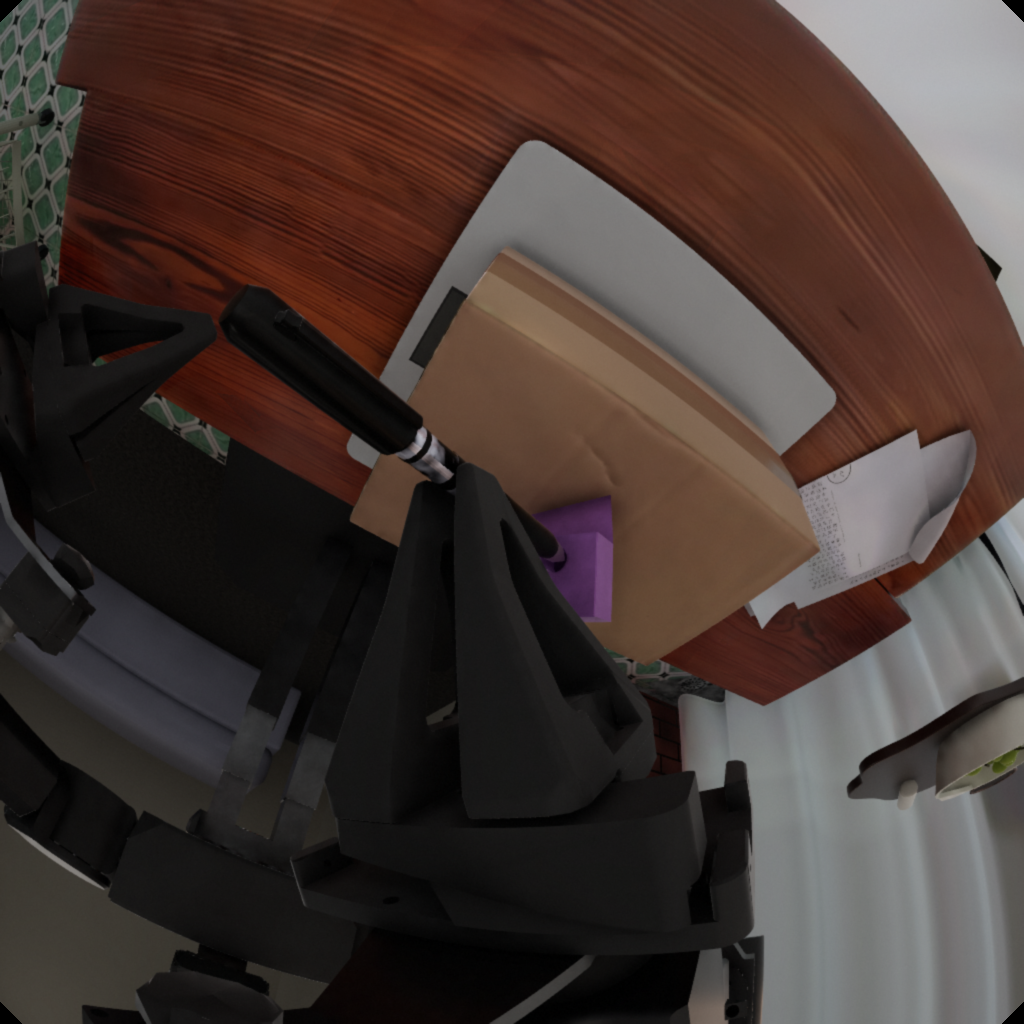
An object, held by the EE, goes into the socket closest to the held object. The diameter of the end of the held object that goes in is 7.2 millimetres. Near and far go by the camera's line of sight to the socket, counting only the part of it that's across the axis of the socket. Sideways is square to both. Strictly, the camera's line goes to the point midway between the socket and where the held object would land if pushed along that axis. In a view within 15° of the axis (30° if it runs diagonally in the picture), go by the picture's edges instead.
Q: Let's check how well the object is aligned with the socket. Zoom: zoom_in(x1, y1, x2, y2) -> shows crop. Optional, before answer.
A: zoom_in(520, 490, 620, 590)
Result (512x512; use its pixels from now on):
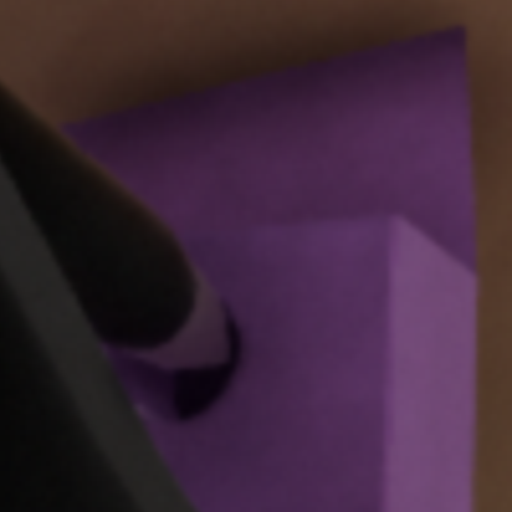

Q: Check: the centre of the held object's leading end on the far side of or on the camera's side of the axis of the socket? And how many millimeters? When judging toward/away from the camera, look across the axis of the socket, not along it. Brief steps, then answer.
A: Leading end at (229, 362), socket at (173, 352)
Gap along the axis ≈ 0.2 mm
Pushed straight in, it lands at (231, 362)
Its miss has a component of 56.0 px towards the camera
Scale that way ≈ 11.9 px/mm
Offset = 56.0 / 11.9 = 4.7 mm
Final answer: 4.7 mm to the camera's side

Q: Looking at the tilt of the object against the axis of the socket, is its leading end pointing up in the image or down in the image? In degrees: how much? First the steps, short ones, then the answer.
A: Leading end at (229, 362)
20 mm back along its center line: (112, 272)
If it were straight, that would be at (105, 293)
The difference has a component of 22.4 px up in the image
At about 15.1 px/mm, that's 22.4 / 15.1 = 1.5 mm
Its rear end leans asin(1.5 / 20) = 4° that way, so its leading end points down in the image
Final answer: 4° down

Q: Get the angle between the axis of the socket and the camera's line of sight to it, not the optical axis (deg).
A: 29

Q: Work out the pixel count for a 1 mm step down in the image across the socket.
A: 13.5

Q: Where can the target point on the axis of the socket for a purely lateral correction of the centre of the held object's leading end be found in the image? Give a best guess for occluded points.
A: (171, 351)
